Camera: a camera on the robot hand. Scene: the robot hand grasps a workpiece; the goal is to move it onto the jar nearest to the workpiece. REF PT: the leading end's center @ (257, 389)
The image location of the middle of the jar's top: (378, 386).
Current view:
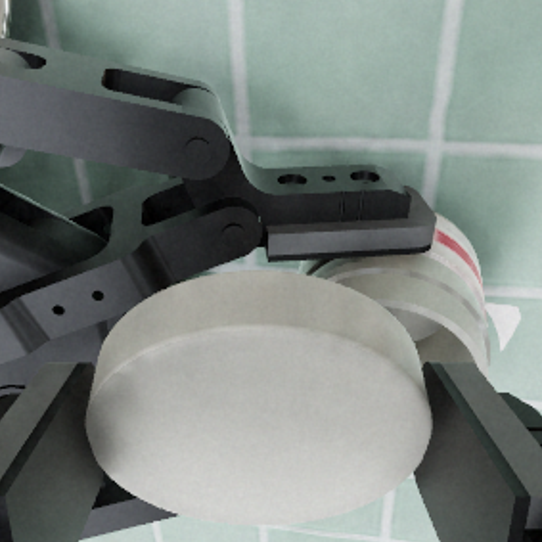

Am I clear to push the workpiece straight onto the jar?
Not yet. Tilt the workpiece's back end 12° to the left and 9° toward the viewer, pivoting on its leading end. Move the workpiece 22.2 mm to the right and 20.6 mm away from the viewer. Then guide it straight on.

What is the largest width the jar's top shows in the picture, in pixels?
214 px

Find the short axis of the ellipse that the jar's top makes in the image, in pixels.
158 px

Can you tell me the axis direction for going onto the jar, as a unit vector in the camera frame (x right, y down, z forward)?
[0.22, -0.59, 0.78]

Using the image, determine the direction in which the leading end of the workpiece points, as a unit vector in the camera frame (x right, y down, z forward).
[0.01, -0.73, 0.69]

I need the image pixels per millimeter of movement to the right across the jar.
4.6

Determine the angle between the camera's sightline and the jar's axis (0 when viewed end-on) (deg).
41°

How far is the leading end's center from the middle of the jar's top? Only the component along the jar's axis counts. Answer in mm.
30.5 mm

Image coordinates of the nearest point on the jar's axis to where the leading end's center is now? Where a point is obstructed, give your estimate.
(369, 495)

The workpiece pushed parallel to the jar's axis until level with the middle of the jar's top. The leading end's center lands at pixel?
(288, 292)
